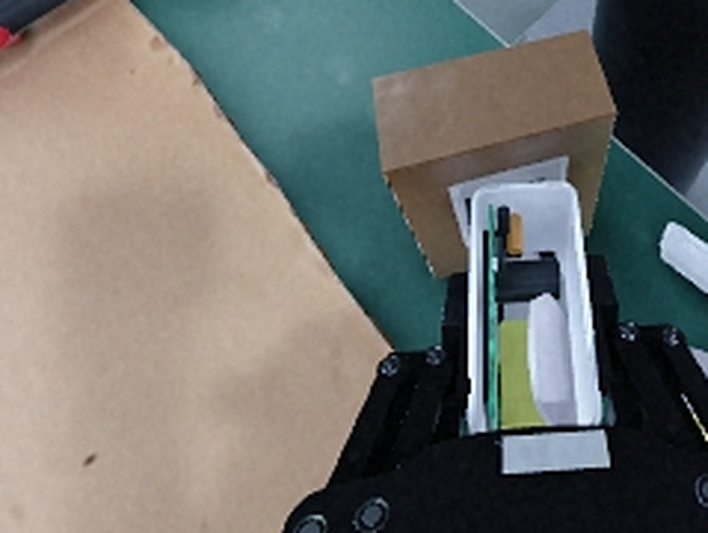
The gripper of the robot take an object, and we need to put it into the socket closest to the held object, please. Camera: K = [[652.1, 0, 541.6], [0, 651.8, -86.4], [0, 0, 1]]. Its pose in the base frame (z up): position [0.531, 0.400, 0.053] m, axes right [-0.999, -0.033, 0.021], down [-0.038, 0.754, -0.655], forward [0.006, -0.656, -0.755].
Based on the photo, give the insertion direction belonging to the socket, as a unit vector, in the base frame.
[0.29, -0.96, 0.00]

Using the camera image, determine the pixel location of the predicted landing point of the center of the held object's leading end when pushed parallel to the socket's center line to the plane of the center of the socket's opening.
x=518, y=204

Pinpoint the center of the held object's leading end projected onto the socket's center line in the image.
x=517, y=231

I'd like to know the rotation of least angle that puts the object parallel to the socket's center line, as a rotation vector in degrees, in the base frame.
[-10, -3, 11]

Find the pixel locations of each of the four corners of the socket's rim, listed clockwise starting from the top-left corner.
x=456, y=189, x=561, y=161, x=556, y=219, x=471, y=243

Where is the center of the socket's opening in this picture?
x=512, y=206

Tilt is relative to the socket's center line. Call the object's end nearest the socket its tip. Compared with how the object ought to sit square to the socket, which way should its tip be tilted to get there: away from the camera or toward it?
Toward it

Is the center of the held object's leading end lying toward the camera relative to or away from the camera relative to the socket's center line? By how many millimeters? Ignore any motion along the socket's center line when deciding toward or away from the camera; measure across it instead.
Unclear from this view: probably between 8 mm toward and 5 mm away. A closer look or another angle would help.

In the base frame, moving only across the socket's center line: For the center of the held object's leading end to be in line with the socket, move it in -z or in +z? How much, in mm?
Can't tell exactly from this view: somewhere between 11 mm -z and 2 mm +z. I'd look again from closer, or from another side.

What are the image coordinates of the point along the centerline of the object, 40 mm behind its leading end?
x=531, y=379

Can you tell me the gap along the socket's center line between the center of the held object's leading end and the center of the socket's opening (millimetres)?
8 mm

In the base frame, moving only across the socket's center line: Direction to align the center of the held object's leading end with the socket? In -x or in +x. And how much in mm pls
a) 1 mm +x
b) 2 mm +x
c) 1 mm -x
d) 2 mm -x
b

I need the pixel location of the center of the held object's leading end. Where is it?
x=524, y=229

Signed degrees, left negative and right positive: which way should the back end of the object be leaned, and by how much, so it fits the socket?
+10°

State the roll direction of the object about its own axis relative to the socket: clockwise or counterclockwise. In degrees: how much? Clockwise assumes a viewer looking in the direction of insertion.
clockwise, 2°

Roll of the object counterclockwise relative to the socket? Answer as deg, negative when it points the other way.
-2
